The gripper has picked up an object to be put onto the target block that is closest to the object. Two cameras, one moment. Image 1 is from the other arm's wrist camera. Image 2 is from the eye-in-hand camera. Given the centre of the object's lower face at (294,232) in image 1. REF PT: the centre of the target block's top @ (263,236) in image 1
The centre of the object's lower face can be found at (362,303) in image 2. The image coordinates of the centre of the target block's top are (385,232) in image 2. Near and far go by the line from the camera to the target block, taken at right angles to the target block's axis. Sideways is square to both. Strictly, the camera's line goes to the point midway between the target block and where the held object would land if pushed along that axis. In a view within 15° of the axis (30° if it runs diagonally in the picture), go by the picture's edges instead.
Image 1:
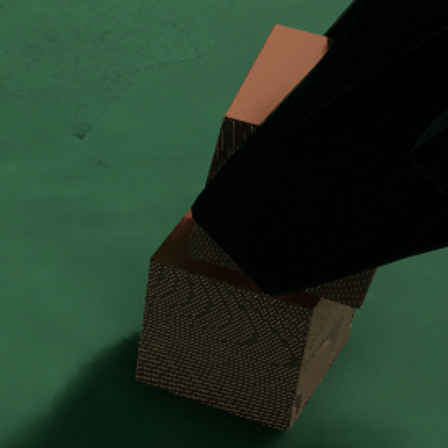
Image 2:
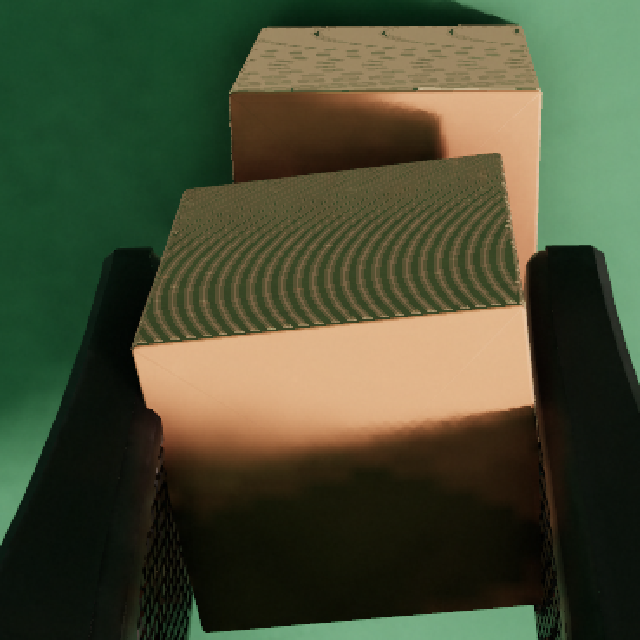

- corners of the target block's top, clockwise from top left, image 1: (218,170), (378,214), (313,310), (147,258)
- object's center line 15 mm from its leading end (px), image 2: (357,385)
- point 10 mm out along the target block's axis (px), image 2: (382,270)
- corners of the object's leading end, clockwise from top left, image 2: (183,188), (501,150), (528,411), (238,439)
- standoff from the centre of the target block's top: 4.6 mm
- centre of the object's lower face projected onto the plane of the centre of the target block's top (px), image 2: (364,285)
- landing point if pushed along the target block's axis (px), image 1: (290,253)

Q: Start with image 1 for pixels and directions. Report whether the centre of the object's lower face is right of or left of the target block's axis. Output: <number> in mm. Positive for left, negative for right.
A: -5.0

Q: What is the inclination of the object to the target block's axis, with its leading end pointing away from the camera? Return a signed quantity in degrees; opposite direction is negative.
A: 0.8

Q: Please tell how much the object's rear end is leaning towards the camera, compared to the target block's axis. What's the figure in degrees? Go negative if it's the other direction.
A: 0.8

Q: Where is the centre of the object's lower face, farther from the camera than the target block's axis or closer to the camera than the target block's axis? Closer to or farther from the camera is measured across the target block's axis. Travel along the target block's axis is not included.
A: closer

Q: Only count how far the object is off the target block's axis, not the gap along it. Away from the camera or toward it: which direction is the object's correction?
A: Away from the camera.

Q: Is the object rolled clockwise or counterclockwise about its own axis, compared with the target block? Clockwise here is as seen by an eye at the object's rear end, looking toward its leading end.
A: counterclockwise

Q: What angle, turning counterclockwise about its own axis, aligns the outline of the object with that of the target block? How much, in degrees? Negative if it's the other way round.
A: -6.8
